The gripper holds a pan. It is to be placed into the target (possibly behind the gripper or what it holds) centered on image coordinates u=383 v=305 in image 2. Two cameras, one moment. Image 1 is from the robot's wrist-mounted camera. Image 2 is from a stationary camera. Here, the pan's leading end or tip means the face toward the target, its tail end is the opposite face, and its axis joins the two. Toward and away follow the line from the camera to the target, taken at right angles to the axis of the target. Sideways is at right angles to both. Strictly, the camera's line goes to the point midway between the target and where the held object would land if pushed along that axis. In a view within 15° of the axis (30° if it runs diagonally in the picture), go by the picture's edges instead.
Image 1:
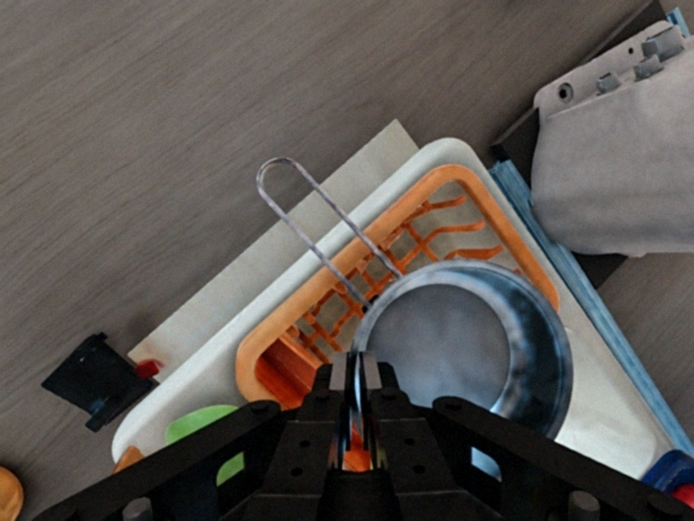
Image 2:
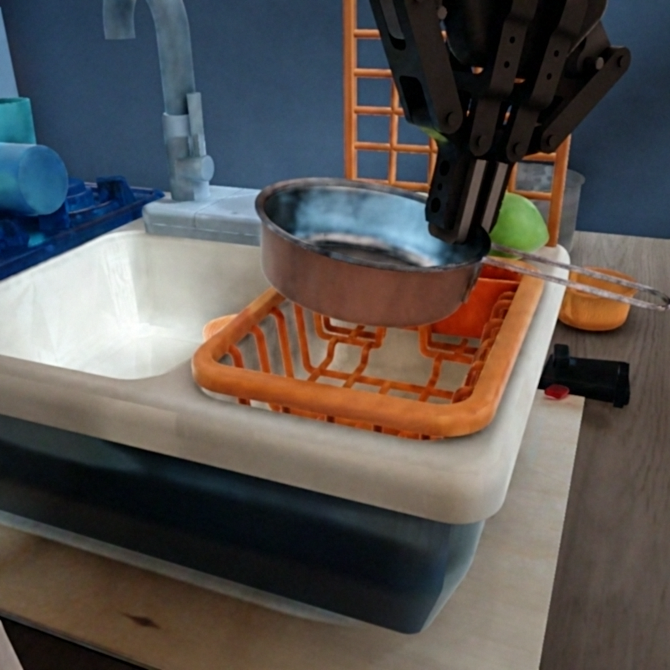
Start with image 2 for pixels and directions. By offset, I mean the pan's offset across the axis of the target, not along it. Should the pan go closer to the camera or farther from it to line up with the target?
Closer

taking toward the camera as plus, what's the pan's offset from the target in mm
-3.7 mm

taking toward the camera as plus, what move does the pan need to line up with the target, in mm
+3.7 mm

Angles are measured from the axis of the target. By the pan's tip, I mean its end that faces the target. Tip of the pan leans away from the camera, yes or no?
Yes

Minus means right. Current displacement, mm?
10.0 mm

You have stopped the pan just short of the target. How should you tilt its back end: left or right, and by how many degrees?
Left, 10°

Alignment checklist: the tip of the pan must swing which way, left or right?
right

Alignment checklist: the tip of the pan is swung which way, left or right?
left
